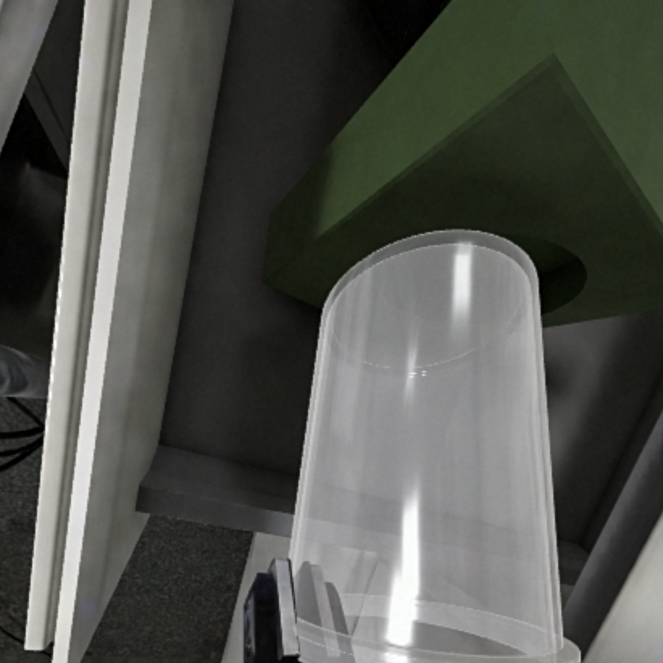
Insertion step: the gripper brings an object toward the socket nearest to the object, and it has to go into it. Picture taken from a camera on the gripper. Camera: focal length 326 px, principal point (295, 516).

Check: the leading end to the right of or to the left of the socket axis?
Left
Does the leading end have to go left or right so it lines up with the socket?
Right
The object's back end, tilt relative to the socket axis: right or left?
Right
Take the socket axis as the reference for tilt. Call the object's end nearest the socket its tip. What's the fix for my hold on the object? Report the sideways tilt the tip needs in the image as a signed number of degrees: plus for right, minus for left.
11°
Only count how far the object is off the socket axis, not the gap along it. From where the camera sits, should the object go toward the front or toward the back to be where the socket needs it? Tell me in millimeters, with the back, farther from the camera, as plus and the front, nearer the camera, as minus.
+30.3 mm
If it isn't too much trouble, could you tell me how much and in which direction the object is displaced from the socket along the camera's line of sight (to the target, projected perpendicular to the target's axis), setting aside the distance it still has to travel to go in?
30.3 mm toward the camera
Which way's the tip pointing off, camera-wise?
Away from the camera.
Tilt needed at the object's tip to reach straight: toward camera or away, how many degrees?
Toward, 17°
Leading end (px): (418, 320)
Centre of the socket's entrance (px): (470, 290)
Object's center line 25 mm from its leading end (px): (415, 378)
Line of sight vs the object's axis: 55°
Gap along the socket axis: 24.4 mm
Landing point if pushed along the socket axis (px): (435, 251)
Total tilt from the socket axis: 20°
